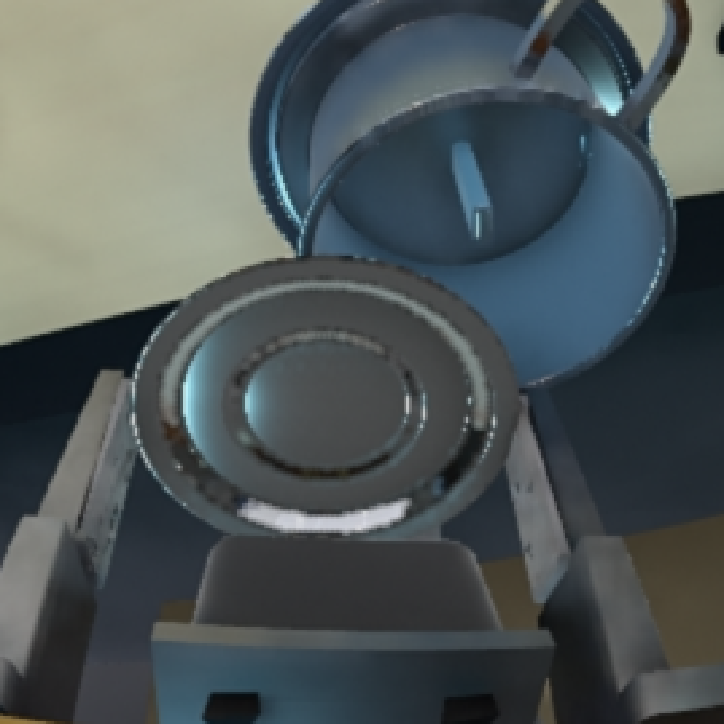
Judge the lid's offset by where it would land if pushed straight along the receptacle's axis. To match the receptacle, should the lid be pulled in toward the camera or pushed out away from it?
Pulled in
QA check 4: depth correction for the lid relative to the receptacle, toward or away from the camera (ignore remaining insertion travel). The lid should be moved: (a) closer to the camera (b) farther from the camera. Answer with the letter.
a
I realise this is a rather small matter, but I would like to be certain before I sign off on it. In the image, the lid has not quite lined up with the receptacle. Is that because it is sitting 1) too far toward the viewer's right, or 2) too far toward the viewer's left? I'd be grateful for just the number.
2
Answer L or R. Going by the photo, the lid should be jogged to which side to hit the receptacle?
R
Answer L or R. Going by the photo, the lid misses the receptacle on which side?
L
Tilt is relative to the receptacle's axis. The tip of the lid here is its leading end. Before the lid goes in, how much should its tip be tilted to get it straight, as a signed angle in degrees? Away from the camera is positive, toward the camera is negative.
-8°
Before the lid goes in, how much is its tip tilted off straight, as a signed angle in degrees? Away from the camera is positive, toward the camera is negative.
+8°
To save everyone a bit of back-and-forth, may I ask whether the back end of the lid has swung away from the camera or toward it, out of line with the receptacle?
Toward
